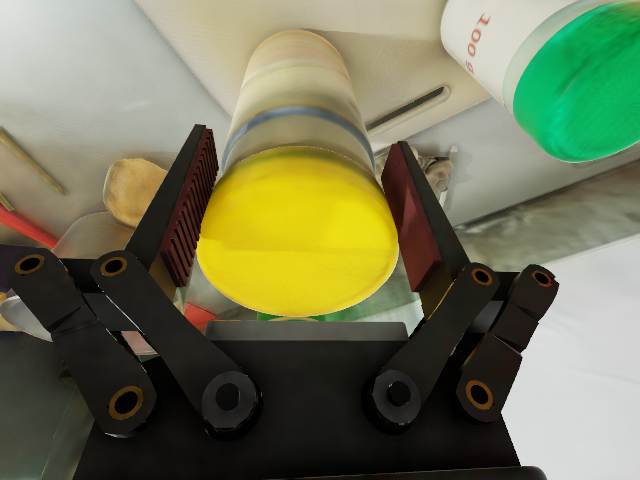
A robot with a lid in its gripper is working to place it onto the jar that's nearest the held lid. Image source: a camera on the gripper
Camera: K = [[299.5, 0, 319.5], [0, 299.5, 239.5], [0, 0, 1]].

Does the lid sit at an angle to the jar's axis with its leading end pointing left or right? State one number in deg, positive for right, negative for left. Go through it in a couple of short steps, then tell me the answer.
Leading end at (299, 227)
20 mm back along its center line: (299, 255)
If it were straight, that would be at (300, 257)
The difference has a component of 0.5 px left
At about 2.1 px/mm, that's 0.5 / 2.1 = 0.2 mm
Its tail end leans asin(0.2 / 20) = 1° that way, so its leading end points right
Answer: 1
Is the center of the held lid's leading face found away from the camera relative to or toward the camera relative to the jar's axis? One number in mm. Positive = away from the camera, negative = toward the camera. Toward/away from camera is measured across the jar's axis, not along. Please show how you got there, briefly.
Leading end at (299, 227), jar at (300, 213)
Gap along the axis ≈ 9.0 mm
Pushed straight on, it lands at (299, 215)
Its miss has a component of 1.6 px away from the camera
Scale that way ≈ 1.35 px/mm
Offset = 1.6 / 1.35 = 1.2 mm
Answer: 1.2
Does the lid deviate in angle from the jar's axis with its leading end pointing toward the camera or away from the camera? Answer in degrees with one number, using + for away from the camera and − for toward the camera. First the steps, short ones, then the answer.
Leading end at (299, 227)
20 mm back along its center line: (299, 255)
If it were straight, that would be at (300, 257)
The difference has a component of 1.3 px toward the camera
At about 1.31 px/mm, that's 1.3 / 1.31 = 1.0 mm
Its tail end leans asin(1.0 / 20) = 3° that way, so its leading end points away from the camera
Answer: 3
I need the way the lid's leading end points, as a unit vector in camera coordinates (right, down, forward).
[-0.05, -0.71, 0.70]
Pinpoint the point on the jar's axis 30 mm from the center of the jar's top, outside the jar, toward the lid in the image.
(301, 257)
